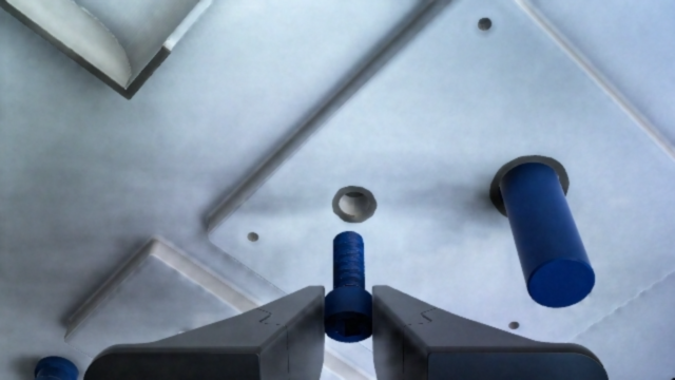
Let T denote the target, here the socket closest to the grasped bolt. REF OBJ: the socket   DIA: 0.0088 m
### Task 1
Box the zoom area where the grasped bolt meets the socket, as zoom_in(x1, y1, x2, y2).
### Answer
zoom_in(250, 170, 430, 350)
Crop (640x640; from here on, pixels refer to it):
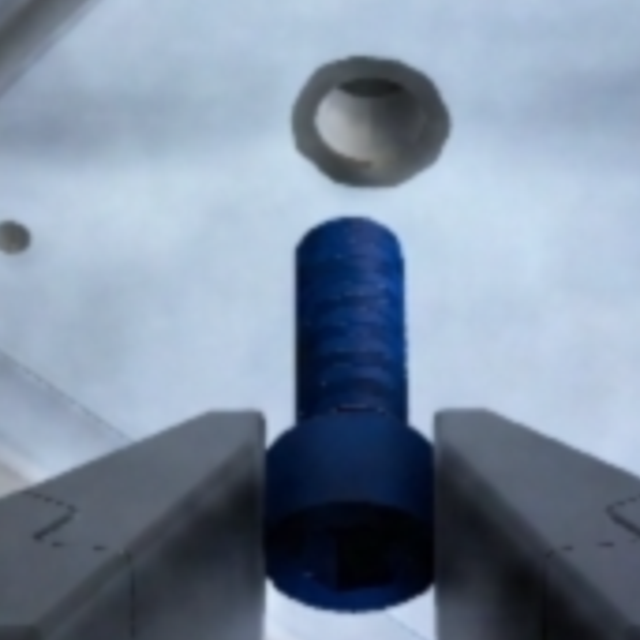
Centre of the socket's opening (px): [370, 123]
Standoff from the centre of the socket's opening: 16.6 mm
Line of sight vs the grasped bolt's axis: 47 degrees
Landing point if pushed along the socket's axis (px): [350, 127]
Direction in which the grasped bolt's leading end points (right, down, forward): [0.01, -0.68, 0.73]
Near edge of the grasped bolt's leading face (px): [349, 216]

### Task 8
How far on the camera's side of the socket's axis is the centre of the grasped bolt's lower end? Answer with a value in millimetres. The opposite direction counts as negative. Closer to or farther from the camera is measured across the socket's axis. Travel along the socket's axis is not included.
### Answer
-0.4
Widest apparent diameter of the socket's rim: 110 px
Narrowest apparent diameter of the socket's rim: 89 px

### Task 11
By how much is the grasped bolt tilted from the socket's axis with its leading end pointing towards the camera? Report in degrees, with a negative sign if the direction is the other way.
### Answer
9
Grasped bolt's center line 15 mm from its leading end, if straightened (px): [348, 384]
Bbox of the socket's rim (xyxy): [316, 77, 425, 167]
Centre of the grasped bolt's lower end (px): [349, 254]
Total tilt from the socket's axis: 9 degrees
